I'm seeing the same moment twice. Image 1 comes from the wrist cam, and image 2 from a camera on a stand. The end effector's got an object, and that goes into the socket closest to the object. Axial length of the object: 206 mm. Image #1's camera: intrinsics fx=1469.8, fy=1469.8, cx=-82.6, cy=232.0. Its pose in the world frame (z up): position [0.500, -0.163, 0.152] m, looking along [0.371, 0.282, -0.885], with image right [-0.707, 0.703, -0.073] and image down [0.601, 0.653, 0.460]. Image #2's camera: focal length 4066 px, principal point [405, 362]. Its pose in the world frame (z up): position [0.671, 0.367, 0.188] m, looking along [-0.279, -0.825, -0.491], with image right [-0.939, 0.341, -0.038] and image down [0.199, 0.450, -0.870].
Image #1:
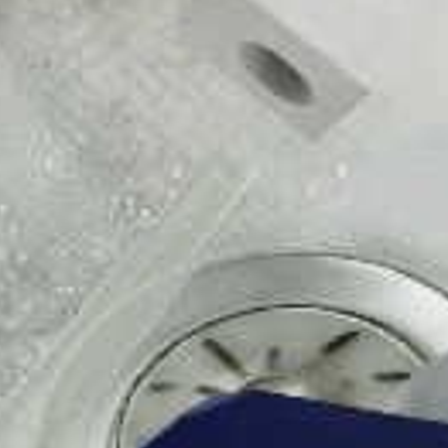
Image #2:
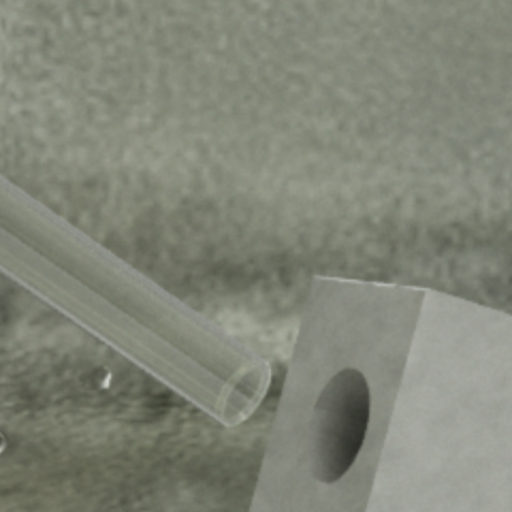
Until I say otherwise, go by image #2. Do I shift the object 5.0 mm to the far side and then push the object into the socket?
Not yet. Tilt the object's tail end 16° toward the bottom of the picture, pivoting on its leading end. Then make that move, and slide it straight in.
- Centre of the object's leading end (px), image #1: [235, 168]
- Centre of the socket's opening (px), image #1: [274, 73]
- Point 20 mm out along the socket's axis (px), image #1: [198, 164]
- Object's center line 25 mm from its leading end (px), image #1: [150, 275]
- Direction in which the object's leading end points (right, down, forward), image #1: [0.62, -0.69, 0.39]
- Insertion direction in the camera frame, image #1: [0.65, -0.75, 0.12]
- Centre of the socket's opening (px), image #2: [337, 425]
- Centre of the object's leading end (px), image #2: [246, 394]
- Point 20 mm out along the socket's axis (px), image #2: [206, 385]
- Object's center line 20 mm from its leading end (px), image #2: [127, 312]
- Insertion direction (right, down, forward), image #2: [0.83, 0.26, 0.49]
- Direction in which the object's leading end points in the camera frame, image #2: [0.72, 0.51, 0.46]
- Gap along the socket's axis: 16.8 mm
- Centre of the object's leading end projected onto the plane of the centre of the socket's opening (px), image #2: [356, 427]
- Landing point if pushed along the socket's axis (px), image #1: [299, 92]

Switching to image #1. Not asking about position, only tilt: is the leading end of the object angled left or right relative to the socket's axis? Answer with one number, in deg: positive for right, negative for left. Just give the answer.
-1
